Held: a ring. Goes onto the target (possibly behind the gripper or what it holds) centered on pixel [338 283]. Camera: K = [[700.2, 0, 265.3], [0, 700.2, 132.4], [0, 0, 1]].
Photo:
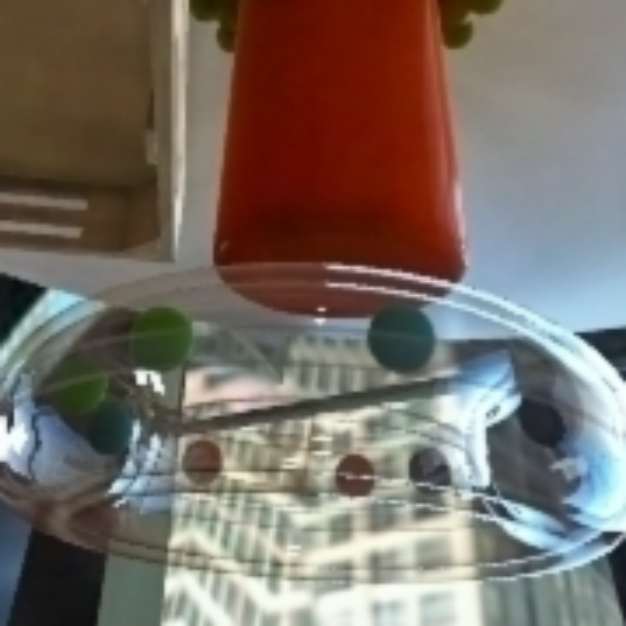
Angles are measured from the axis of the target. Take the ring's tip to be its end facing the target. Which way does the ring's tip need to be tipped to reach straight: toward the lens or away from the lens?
Toward the lens, by 5°.

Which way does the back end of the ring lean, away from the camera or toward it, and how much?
Toward the camera, 5 degrees.

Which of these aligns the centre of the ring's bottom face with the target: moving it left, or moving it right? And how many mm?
Right, 4.6 mm

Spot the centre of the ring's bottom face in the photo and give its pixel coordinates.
[307, 376]

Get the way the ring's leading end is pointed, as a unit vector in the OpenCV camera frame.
[0.06, -0.78, 0.62]

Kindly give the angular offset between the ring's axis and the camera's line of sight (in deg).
71°

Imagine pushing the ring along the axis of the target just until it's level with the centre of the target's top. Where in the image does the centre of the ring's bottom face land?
[309, 281]
